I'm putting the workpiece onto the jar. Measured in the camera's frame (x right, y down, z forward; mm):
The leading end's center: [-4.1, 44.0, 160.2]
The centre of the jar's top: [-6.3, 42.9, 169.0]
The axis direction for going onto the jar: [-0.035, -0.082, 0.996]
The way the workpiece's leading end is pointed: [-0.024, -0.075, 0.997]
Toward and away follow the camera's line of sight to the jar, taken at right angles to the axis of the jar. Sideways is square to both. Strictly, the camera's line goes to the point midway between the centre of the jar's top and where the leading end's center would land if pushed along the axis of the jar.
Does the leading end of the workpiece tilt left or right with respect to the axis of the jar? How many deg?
right, 1 degree
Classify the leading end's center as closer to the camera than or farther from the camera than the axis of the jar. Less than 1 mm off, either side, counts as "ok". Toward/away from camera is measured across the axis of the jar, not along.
ok
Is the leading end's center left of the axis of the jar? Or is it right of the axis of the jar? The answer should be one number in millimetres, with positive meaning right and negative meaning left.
1.9
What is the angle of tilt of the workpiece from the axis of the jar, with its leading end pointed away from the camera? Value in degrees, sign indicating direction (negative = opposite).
0
